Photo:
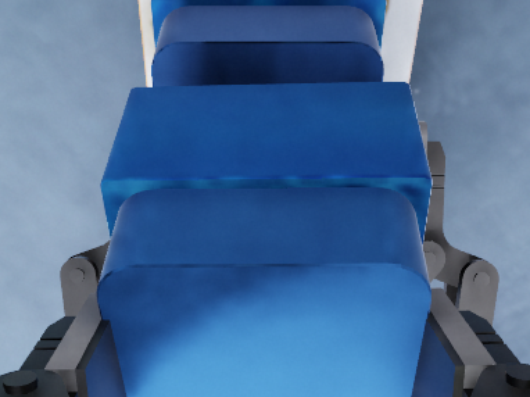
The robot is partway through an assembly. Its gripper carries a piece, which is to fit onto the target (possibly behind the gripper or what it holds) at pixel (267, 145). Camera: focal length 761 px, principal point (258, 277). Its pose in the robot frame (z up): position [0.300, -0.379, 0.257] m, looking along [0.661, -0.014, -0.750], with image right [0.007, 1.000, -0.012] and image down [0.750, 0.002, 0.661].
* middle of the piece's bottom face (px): (271, 199)
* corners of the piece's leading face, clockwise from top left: (128, 85), (411, 81), (388, 292), (161, 293)
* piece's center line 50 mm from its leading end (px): (267, 344)
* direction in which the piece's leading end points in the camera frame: [0.03, -0.67, 0.74]
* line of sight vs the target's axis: 32°
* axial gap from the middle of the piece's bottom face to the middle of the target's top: 21 mm
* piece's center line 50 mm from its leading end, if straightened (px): (272, 343)
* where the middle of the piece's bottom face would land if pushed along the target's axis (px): (271, 155)

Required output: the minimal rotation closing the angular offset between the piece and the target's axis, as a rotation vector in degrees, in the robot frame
[-1, 0, 0]

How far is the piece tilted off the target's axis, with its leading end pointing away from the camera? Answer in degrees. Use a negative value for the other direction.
0

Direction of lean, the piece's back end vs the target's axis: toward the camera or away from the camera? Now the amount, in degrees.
0°

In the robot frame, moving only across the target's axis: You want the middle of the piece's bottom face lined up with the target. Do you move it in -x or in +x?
-x

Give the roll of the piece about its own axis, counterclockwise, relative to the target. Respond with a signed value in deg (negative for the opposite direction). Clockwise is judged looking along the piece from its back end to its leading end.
1

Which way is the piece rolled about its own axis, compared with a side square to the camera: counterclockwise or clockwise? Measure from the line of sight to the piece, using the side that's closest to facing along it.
counterclockwise

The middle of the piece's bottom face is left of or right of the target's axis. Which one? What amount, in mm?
right, 1 mm

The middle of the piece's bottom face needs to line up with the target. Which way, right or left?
left

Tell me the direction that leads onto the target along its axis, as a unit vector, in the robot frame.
[0.00, 0.00, -1.00]

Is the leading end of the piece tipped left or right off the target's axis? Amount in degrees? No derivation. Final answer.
right, 1°

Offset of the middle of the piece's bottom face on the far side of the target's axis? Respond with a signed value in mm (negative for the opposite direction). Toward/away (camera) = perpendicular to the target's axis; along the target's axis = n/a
3

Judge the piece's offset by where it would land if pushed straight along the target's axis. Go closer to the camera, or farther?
Closer.
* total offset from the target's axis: 3 mm
